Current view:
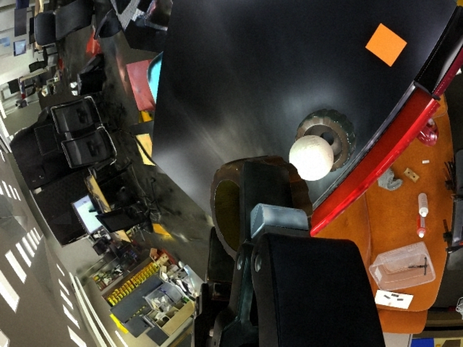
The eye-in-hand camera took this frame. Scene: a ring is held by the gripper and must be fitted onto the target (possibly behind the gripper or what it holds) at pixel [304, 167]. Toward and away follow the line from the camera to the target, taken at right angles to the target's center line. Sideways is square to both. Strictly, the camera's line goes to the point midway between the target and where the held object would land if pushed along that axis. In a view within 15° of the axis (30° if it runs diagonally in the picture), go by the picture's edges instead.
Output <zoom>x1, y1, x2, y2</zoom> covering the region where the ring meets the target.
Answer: <zoom>210, 150, 360, 300</zoom>
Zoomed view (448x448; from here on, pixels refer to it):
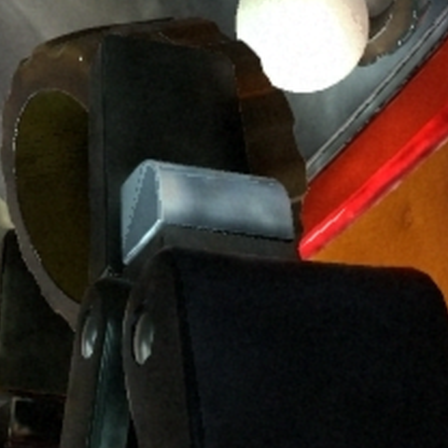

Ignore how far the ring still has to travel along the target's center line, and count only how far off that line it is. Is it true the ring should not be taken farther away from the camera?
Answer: Yes

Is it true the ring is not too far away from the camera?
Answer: No

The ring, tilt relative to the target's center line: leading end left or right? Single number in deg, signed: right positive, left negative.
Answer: 26.1

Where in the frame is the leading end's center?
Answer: (195, 164)

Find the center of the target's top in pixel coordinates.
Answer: (280, 52)

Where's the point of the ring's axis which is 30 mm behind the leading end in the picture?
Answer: (72, 197)

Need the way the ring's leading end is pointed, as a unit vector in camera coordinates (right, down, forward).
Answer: [0.86, -0.13, 0.50]

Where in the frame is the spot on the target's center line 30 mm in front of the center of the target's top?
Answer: (235, 108)

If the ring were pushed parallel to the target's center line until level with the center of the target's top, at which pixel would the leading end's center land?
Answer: (274, 67)
